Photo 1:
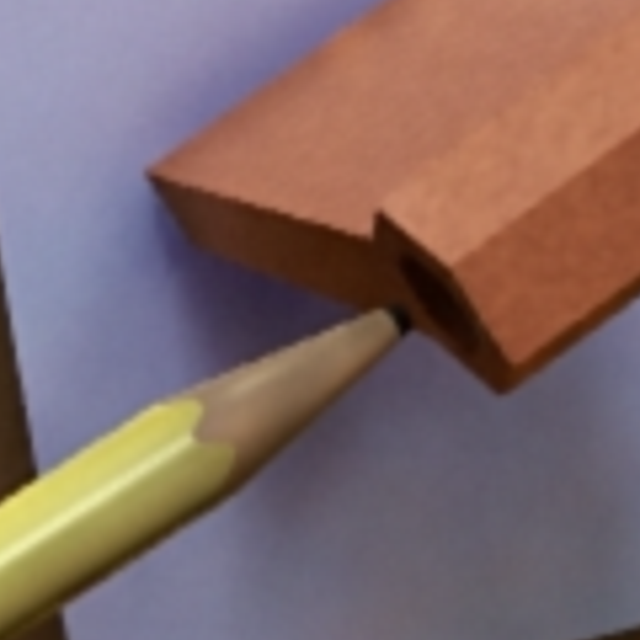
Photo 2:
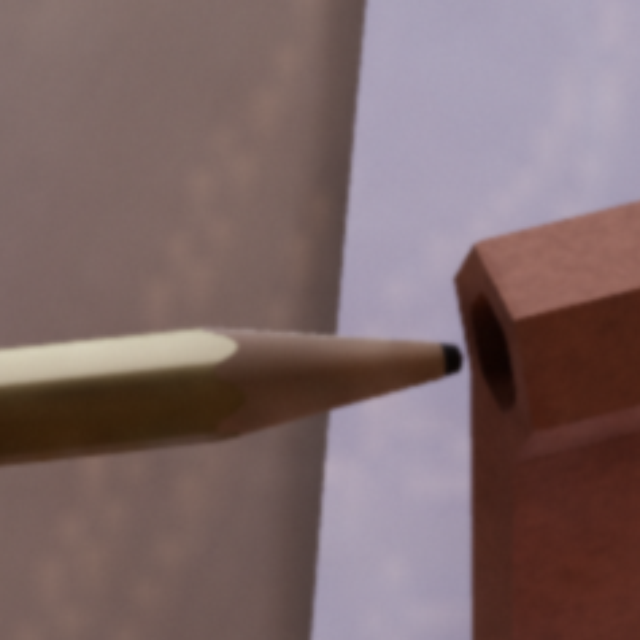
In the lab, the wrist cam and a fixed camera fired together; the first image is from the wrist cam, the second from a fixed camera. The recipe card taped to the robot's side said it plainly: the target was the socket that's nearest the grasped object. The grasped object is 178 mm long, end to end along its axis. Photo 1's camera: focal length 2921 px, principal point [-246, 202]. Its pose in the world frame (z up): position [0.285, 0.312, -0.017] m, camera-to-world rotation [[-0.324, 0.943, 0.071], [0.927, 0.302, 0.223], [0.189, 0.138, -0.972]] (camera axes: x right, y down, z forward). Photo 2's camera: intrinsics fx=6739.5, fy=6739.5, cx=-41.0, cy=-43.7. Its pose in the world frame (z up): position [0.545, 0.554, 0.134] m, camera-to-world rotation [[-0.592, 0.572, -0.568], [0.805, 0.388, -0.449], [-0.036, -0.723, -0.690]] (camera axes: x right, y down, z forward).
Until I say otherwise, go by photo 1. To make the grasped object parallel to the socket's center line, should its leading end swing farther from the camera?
no
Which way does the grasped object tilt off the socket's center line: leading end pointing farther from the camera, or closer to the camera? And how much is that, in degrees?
farther, 7 deg
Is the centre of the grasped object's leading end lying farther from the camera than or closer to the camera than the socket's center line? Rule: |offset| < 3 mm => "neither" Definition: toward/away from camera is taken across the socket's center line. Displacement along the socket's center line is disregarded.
neither
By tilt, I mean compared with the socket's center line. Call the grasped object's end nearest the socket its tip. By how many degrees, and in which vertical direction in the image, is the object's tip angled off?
3° down
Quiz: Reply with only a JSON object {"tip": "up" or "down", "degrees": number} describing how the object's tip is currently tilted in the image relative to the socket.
{"tip": "down", "degrees": 3}
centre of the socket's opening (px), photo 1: [438, 302]
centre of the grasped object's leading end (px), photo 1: [409, 312]
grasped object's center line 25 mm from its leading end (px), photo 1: [85, 522]
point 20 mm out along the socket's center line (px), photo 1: [184, 488]
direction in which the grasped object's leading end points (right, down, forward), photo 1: [0.84, -0.51, 0.19]
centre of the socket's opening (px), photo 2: [493, 353]
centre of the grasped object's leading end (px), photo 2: [463, 357]
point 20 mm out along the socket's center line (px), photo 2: [201, 428]
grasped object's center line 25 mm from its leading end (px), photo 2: [88, 398]
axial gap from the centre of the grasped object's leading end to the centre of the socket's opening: 1.8 mm
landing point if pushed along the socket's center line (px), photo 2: [490, 350]
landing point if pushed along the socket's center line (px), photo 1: [432, 295]
